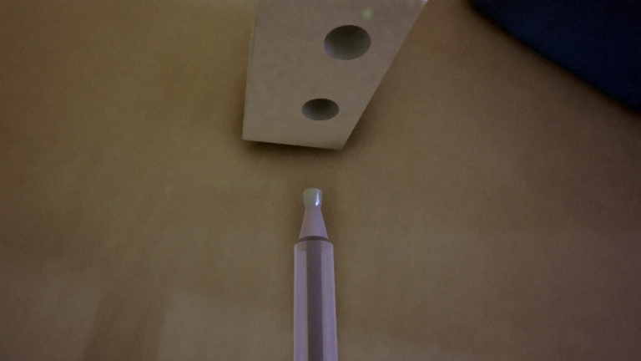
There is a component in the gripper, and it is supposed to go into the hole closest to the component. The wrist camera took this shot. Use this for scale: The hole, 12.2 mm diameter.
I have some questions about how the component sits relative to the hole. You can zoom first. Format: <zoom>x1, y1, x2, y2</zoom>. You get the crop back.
<zoom>110, 11, 460, 361</zoom>
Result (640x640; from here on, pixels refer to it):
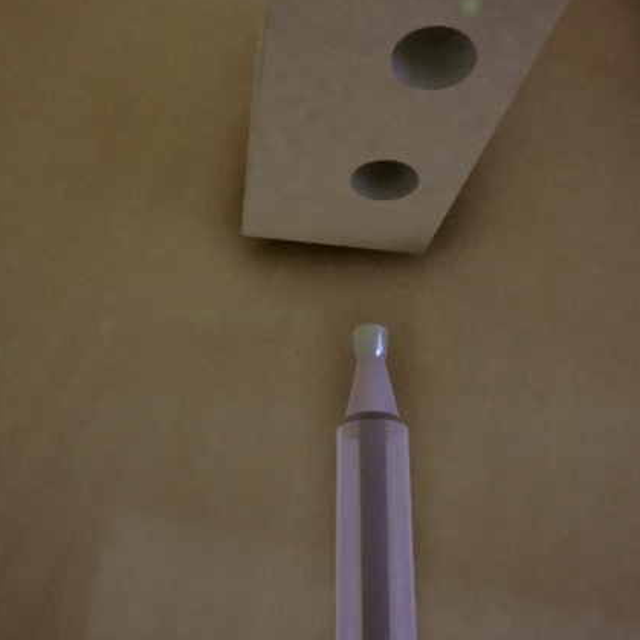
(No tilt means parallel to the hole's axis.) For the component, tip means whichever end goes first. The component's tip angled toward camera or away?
away
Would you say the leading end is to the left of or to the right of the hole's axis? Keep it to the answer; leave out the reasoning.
Left
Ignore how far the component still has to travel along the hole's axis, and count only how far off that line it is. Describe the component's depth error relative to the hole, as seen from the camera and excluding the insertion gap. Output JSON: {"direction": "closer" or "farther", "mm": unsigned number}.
{"direction": "closer", "mm": 3}
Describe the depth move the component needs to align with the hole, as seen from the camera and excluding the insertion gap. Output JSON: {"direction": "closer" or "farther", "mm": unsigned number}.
{"direction": "farther", "mm": 3}
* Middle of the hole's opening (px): (384, 181)
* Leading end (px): (370, 331)
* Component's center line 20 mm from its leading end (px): (372, 457)
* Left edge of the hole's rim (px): (350, 181)
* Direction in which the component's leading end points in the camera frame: [-0.03, -0.88, 0.47]
